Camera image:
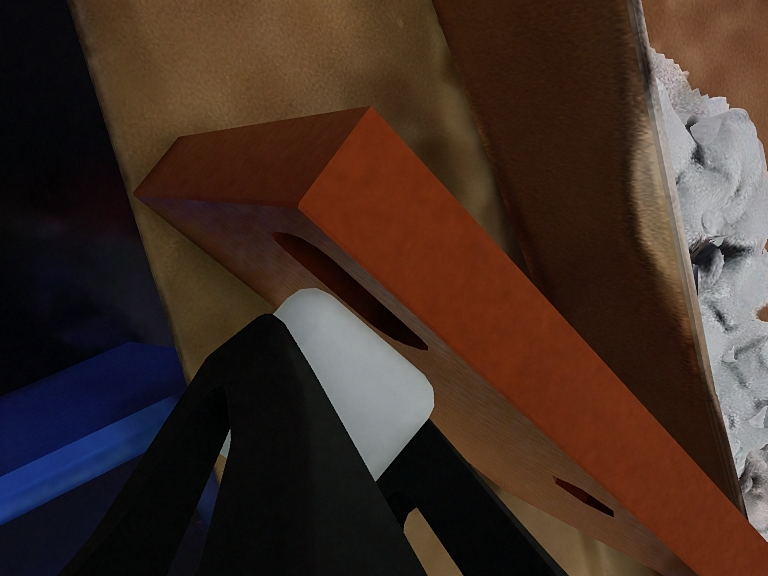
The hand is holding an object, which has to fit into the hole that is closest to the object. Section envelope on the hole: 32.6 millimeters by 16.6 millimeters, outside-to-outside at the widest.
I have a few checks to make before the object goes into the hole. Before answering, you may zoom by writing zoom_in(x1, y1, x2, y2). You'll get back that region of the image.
zoom_in(180, 120, 570, 510)
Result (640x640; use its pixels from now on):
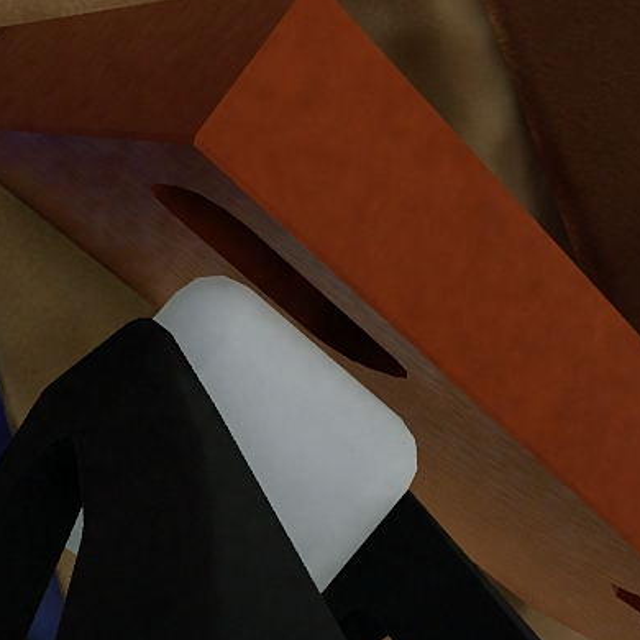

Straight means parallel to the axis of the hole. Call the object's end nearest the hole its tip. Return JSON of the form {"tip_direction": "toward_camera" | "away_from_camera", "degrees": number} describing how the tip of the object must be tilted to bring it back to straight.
{"tip_direction": "away_from_camera", "degrees": 9}

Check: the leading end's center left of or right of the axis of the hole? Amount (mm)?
7 mm right

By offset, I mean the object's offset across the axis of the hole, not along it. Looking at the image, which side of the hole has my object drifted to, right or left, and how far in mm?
Right, 7 mm

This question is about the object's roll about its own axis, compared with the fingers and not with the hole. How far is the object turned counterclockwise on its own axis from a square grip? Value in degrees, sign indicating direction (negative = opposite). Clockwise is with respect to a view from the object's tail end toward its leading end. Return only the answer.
16

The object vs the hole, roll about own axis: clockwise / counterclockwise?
Counterclockwise

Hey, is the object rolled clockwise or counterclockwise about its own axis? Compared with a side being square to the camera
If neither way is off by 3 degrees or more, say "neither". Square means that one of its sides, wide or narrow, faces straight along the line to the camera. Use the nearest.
Clockwise

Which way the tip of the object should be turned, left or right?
It should be turned to the left.

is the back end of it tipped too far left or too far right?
left
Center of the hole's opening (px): [282, 285]
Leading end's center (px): [324, 352]
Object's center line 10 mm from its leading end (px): [259, 429]
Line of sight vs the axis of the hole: 78 degrees
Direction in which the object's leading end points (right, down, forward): [0.65, -0.76, 0.08]
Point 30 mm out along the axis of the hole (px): [105, 539]
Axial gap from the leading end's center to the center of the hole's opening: 3 mm
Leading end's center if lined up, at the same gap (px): [263, 311]
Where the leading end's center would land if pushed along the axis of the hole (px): [342, 325]
